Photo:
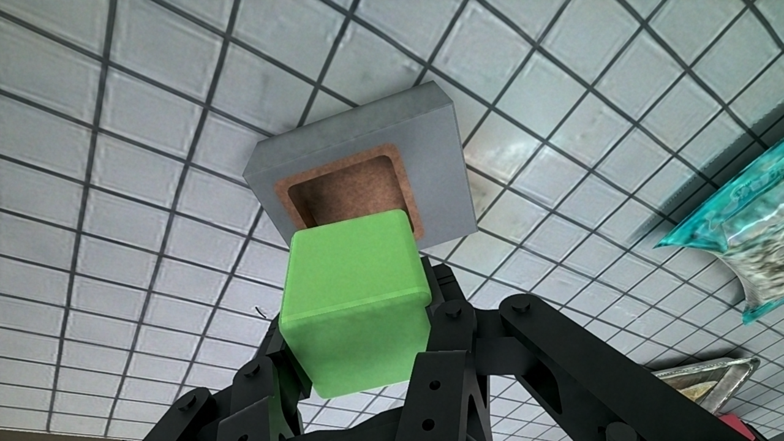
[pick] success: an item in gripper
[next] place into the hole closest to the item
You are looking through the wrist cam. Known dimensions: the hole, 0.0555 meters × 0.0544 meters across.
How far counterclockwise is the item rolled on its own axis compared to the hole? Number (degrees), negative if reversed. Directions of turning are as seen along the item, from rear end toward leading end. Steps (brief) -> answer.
Across its leading end, its midline runs from (309, 269) to (410, 247)
Matched to the hole, that would run from (311, 274) to (409, 242)
So it's rolled about 7° clockwise
Answer: -7
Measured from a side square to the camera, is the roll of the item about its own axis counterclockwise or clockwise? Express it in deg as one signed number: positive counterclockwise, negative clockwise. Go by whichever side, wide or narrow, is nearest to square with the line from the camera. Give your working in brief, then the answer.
Across its leading end, its midline runs from (309, 269) to (410, 247)
Square to the camera, that would run from (307, 263) to (411, 253)
So it's rolled about 9° counterclockwise
Answer: 9
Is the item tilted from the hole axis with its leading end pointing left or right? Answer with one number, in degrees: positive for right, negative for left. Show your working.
Leading end at (360, 258)
50 mm back along its center line: (369, 352)
If it were straight, that would be at (368, 352)
The difference has a component of 0.7 px right
At about 2.88 px/mm, that's 0.7 / 2.88 = 0.2 mm
Its rear end leans asin(0.2 / 50) = 0° that way
Answer: 0
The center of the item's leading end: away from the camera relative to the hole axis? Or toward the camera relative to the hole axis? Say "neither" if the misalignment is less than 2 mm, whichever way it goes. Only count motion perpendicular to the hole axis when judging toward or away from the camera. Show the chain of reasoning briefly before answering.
Leading end at (360, 258), hole at (355, 212)
Gap along the axis ≈ 34.8 mm
Pushed straight in, it lands at (356, 216)
Its miss has a component of 3.8 px away from the camera
Scale that way ≈ 1.52 px/mm
Offset = 3.8 / 1.52 = 2.5 mm
Answer: away
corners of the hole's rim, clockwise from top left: (284, 188), (388, 152), (416, 233), (327, 262)
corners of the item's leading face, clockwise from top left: (292, 230), (403, 205), (417, 281), (323, 302)
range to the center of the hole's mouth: 18.9 cm
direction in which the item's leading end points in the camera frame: [-0.14, -0.57, 0.81]
